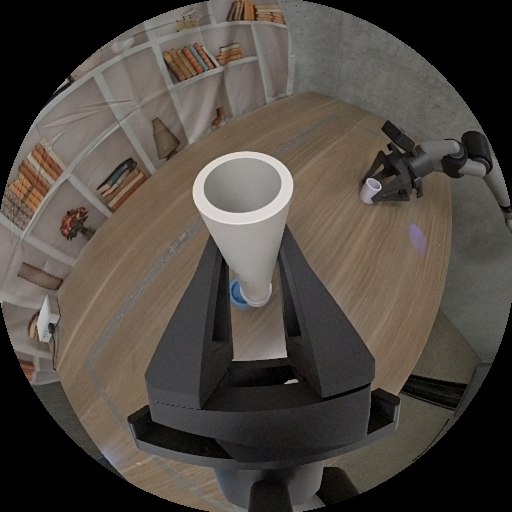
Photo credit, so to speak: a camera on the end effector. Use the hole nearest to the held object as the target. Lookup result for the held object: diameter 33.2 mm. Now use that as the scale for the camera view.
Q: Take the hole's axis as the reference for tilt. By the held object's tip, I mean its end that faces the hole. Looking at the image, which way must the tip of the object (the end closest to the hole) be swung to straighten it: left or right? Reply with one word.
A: right
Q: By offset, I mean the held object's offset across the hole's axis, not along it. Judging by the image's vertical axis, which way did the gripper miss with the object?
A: Down
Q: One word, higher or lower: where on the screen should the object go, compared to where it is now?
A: higher
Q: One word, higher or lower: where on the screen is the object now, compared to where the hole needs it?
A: lower
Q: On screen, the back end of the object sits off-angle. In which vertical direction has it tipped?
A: Down
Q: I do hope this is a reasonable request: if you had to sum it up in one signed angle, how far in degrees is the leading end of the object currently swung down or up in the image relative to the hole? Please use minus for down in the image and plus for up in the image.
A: +2°
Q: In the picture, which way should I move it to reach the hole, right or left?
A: left
